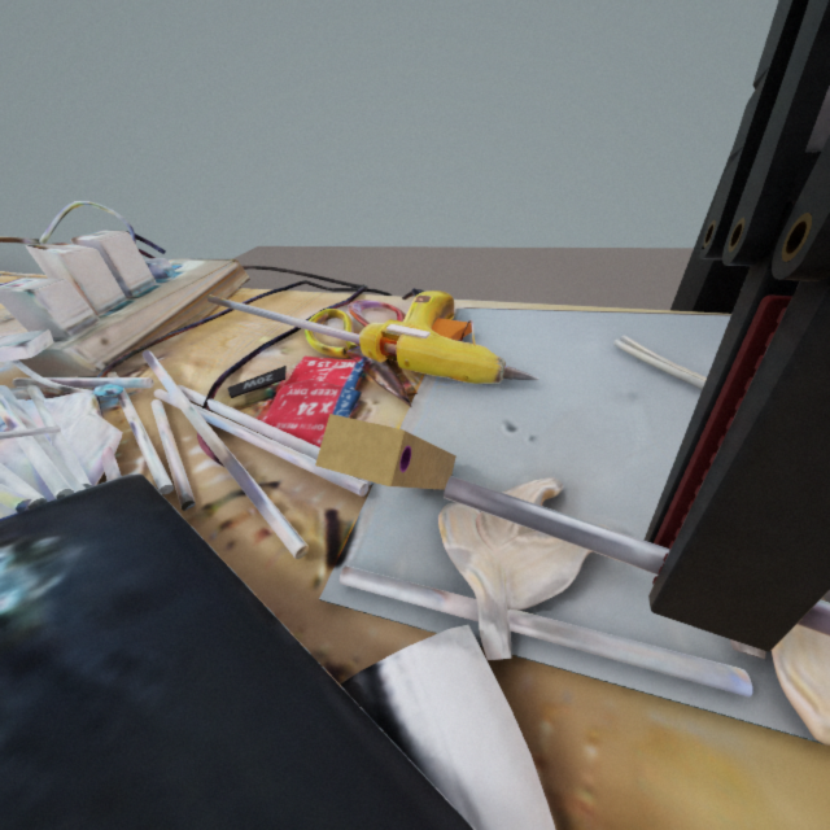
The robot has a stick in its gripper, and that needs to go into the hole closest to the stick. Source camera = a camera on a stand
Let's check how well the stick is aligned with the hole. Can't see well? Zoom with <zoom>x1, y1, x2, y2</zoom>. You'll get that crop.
<zoom>330, 320, 600, 590</zoom>
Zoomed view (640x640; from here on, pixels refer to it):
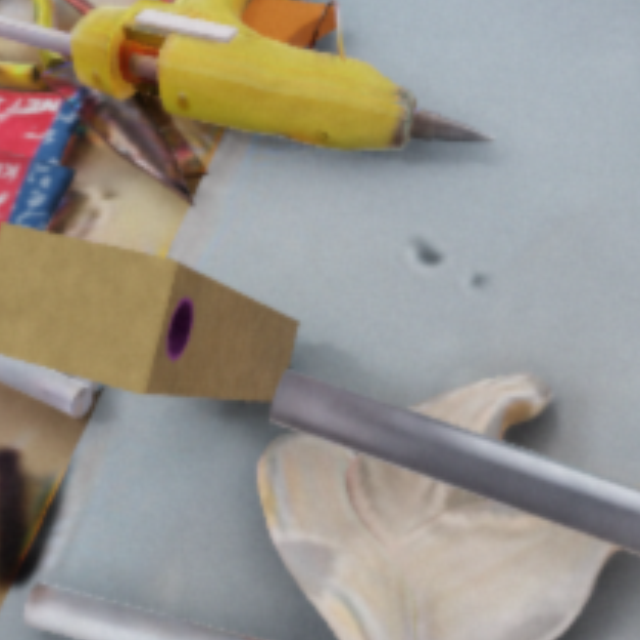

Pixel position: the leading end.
(278, 394)

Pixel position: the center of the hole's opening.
(180, 328)

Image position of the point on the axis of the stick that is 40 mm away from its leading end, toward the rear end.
(609, 510)

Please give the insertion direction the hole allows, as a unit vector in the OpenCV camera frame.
[-0.92, -0.18, 0.35]

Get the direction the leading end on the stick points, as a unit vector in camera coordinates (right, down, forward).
[-0.91, -0.26, 0.32]

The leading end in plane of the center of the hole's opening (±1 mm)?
no

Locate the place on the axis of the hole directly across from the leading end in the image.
(297, 357)

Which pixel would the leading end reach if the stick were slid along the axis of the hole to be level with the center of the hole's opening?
(155, 361)

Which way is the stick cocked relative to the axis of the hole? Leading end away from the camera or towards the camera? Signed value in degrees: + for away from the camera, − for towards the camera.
-2.5

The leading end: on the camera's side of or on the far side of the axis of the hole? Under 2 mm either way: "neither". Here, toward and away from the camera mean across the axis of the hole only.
camera's side

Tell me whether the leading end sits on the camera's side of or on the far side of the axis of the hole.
camera's side

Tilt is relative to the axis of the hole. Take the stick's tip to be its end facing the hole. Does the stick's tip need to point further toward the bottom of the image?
Yes

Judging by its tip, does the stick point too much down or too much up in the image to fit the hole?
up

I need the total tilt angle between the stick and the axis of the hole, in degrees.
5.0°
